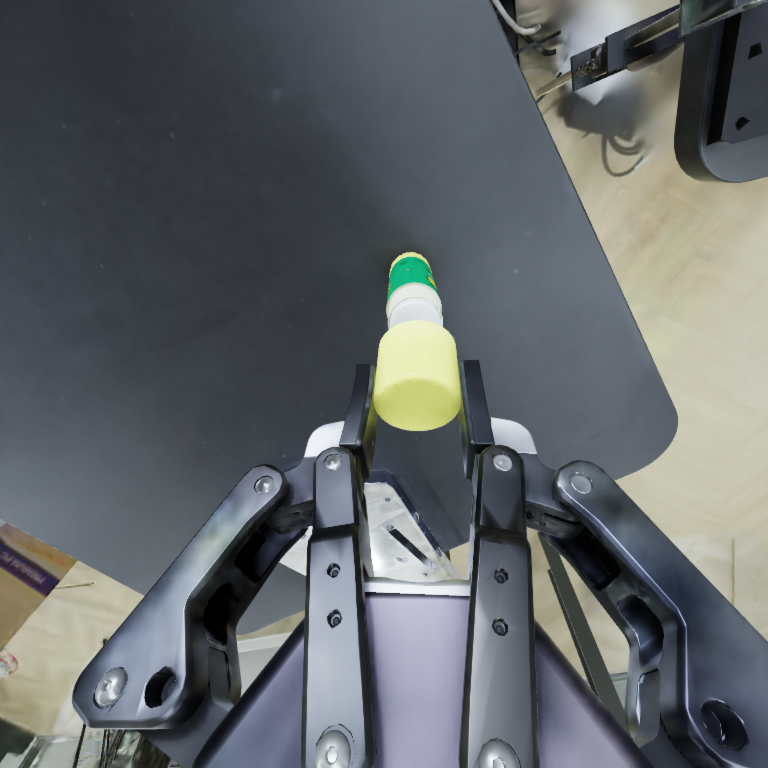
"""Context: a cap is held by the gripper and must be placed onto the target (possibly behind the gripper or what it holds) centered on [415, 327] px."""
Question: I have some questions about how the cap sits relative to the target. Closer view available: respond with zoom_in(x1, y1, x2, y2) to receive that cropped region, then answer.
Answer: zoom_in(310, 290, 490, 470)
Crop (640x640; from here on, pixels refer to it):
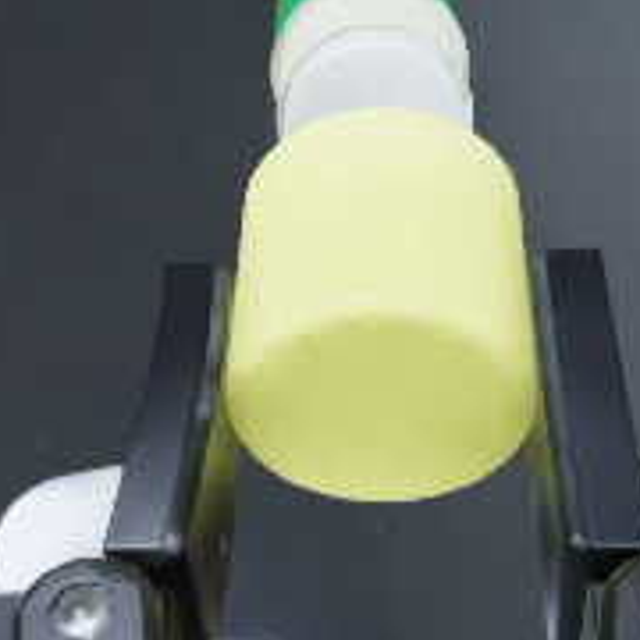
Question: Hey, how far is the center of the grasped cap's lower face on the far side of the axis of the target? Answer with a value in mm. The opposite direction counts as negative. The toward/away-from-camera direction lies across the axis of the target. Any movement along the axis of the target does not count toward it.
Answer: -1.6
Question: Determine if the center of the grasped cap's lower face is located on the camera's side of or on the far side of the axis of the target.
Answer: Camera's side
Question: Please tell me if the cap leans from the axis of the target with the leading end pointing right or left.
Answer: Right
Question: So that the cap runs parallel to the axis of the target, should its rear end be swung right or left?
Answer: Right
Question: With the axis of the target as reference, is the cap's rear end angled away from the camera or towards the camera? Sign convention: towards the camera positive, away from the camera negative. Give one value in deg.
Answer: -16
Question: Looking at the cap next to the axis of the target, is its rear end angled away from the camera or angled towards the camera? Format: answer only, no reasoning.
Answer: Away
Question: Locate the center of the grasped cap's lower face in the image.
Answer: x=380, y=217
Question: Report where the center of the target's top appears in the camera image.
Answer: x=375, y=133
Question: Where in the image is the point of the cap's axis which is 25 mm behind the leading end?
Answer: x=380, y=383
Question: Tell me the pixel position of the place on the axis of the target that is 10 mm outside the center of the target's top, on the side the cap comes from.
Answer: x=378, y=161
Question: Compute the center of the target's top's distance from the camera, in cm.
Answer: 17.2 cm
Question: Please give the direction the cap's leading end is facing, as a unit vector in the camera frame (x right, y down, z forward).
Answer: [0.07, -0.73, 0.68]
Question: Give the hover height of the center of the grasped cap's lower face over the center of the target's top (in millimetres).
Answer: 29.9 mm
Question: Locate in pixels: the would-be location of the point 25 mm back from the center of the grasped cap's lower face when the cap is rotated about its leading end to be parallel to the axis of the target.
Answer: x=391, y=327
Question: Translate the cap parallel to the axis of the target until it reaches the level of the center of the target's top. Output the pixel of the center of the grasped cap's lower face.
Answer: x=371, y=122
